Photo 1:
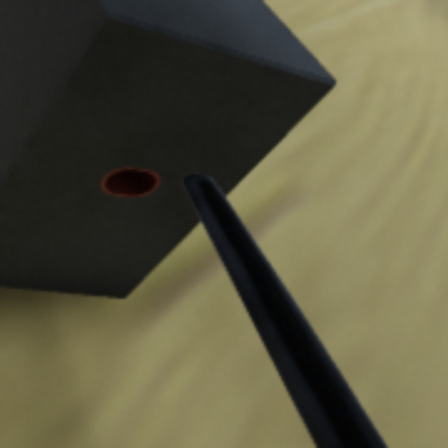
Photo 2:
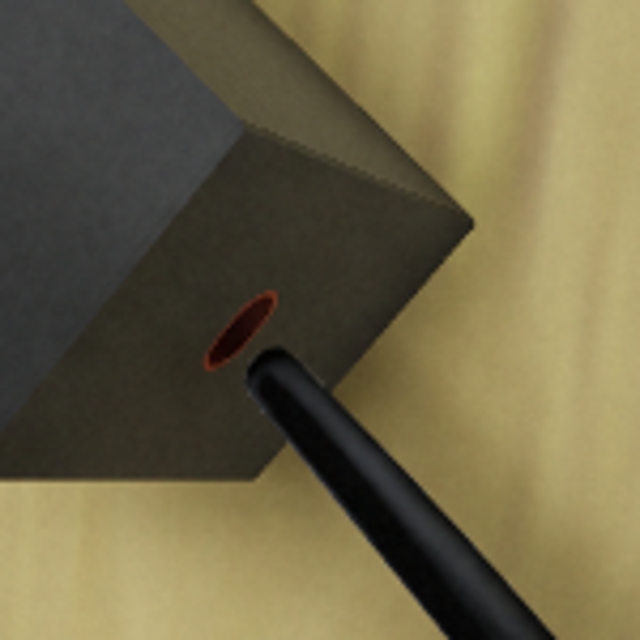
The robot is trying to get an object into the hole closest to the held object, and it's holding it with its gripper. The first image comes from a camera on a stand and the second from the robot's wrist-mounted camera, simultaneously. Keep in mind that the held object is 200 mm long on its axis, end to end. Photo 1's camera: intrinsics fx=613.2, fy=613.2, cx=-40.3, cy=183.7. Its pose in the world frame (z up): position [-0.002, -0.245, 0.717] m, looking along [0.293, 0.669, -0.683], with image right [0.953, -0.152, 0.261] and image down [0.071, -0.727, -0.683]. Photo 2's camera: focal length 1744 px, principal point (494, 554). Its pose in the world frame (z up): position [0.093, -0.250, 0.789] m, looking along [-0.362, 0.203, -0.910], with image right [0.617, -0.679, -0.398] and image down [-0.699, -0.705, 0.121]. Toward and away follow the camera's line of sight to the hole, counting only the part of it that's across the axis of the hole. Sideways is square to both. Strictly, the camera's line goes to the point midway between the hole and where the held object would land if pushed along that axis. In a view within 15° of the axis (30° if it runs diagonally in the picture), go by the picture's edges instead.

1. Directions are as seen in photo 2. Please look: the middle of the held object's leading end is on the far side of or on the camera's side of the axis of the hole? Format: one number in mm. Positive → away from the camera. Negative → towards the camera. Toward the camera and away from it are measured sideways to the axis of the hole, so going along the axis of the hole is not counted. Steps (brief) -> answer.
Photo 2: leading end at (256, 357), hole at (240, 331)
Photo 1: leading end at (195, 176), hole at (130, 182)
Let g be the gap along the axis, d the offset away from photo 2's camera, and s the offset to the right in photo 2
s ≈ -0.5 mm
In photo 2 it looks 2.2 mm out along the axis: 0.92 g + 0.39 d = 2.2
In photo 1 it looks 6.9 mm across the axis (right is positive): -0.91 d + 0.42 s = 6.9
Solving: g = 5.7 mm, d = -7.8 mm
Answer: -7.8
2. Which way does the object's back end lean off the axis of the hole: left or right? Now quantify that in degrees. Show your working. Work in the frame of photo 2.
Leading end at (256, 357)
20 mm back along its center line: (423, 555)
If it were straight, that would be at (436, 545)
The difference has a component of 15.9 px left
At about 13.83 px/mm, that's 15.9 / 13.83 = 1.1 mm
Its back end leans asin(1.1 / 20) = 3° that way, so its leading end points right
Answer: Left, 3°
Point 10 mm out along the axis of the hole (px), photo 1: (159, 243)
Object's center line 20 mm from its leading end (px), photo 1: (278, 322)
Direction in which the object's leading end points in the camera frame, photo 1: [-0.12, -0.70, 0.71]
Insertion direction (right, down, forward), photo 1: [-0.15, -0.73, 0.67]
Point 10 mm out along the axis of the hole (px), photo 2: (323, 417)
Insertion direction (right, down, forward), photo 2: [-0.68, -0.71, 0.20]
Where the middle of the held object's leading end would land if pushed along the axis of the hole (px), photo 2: (207, 306)
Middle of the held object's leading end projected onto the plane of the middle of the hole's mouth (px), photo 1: (176, 143)
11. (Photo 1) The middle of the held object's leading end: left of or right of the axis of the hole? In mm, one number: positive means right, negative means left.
+7.1
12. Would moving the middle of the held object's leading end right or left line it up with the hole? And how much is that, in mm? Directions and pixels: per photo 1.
Left, 7.1 mm
